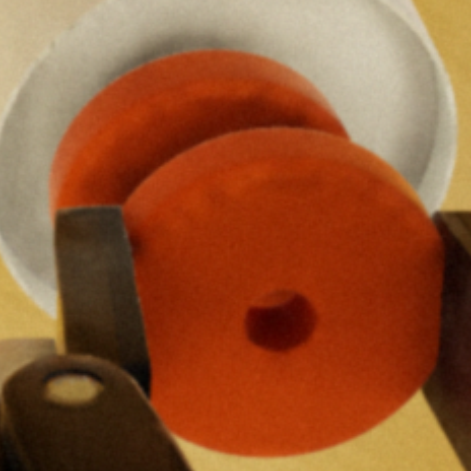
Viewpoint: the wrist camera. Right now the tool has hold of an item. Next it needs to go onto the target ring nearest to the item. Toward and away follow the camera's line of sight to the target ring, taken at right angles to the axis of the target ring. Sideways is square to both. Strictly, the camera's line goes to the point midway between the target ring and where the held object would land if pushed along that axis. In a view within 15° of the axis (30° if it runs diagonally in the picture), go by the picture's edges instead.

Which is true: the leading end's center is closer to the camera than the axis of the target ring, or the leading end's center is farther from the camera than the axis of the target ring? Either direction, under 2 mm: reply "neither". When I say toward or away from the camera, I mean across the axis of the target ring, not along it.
neither

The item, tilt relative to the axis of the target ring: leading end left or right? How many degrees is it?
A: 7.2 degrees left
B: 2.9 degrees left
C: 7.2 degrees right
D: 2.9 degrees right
D

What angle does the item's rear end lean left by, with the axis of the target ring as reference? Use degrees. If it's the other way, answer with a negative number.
2.9

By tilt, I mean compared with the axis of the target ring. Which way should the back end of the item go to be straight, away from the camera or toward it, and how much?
Away from the camera, 7.2 degrees.

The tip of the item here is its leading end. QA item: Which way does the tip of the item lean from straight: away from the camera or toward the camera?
The tip leans 7.2° away from the camera.

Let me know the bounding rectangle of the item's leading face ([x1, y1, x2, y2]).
[97, 122, 433, 408]

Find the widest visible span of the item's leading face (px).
338 px

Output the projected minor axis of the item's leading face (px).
282 px

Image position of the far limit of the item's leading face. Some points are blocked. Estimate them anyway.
(314, 399)

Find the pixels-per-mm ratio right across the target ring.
8.5

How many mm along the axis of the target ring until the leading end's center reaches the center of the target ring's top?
11.9 mm
